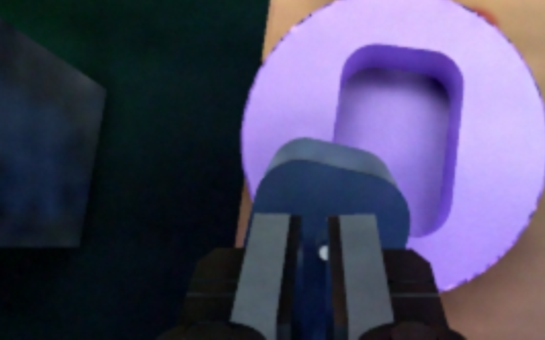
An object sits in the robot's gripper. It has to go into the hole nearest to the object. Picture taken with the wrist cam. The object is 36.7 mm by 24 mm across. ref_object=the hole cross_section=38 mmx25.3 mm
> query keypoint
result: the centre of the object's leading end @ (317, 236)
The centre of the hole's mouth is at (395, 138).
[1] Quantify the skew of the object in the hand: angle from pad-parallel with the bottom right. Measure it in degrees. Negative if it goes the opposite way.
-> 0

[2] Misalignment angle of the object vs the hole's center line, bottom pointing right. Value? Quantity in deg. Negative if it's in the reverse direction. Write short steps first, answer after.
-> Bottom at (317, 236)
50 mm back along its center line: (314, 291)
If it were straight, that would be at (309, 233)
The difference has a component of 5.5 px right
At about 6.74 px/mm, that's 5.5 / 6.74 = 0.8 mm
Its back end leans asin(0.8 / 50) = 1° that way, so its bottom points left
=> -1

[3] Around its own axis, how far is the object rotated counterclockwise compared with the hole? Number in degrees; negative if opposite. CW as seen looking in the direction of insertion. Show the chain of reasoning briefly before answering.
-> Across its bottom, its midline runs from (256, 222) to (377, 250)
Matched to the hole, that would run from (255, 228) to (378, 244)
So it's rolled about 6° clockwise
=> -6

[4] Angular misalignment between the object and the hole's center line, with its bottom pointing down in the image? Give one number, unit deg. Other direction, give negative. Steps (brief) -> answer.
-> Bottom at (317, 236)
50 mm back along its center line: (314, 291)
If it were straight, that would be at (309, 233)
The difference has a component of 58.5 px down in the image
At about 6.91 px/mm, that's 58.5 / 6.91 = 8.5 mm
Its back end leans asin(8.5 / 50) = 10° that way, so its bottom points up in the image
=> -10

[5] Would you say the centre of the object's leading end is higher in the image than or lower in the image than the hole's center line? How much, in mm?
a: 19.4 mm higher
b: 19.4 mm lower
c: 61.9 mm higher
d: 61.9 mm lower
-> b

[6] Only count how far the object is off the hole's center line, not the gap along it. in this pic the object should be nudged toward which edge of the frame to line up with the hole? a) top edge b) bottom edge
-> a

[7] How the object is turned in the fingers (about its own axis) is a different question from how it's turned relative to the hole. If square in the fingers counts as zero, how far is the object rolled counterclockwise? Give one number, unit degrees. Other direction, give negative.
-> -13

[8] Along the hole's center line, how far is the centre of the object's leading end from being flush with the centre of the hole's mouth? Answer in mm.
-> Unclear from nearly end-on: probably 0 to 9 mm. A side view would settle it.

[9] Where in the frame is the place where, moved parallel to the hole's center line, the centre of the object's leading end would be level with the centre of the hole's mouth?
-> (317, 236)

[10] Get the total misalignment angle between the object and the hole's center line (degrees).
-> 10 degrees
